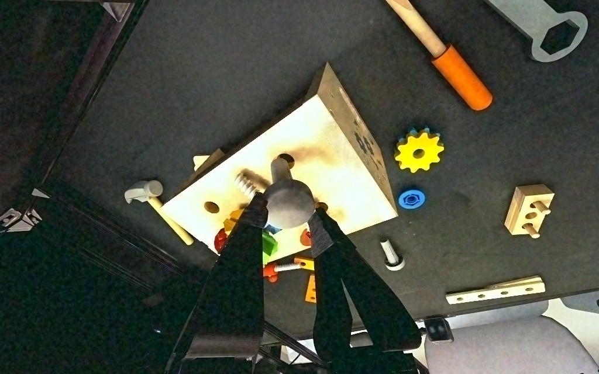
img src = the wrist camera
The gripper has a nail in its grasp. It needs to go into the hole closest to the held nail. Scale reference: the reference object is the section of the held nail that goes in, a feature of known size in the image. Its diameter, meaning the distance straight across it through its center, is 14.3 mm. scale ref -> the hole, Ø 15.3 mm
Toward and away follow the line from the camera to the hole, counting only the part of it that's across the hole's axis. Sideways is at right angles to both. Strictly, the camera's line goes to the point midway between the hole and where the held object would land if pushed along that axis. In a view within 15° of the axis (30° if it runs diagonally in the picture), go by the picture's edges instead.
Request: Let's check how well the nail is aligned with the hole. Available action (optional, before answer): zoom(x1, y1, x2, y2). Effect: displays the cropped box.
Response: zoom(230, 110, 330, 210)
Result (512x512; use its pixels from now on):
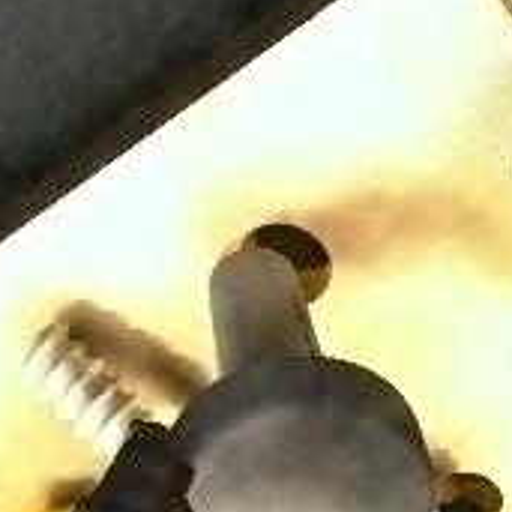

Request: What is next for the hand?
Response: Swing the nail's back end 17 degrees left and 9 degrees away from the camera, pivoting on its leading end. Move the nail 3.3 mm right and 1.5 mm toward the camera. Then push it straight in.

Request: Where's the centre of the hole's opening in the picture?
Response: (283, 266)

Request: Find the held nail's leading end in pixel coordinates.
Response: (252, 286)

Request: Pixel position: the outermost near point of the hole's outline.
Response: (299, 227)

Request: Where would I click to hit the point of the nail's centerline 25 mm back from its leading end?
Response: (273, 375)

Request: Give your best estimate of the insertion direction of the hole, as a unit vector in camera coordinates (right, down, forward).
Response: [0.15, -0.60, 0.79]

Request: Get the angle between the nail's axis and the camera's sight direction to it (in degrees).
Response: 30

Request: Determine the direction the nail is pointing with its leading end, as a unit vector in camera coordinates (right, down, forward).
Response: [-0.18, -0.56, 0.81]

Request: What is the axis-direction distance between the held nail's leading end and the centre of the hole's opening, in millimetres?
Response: 6.1

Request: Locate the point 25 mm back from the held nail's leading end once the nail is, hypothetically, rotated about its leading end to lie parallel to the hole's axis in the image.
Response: (213, 381)
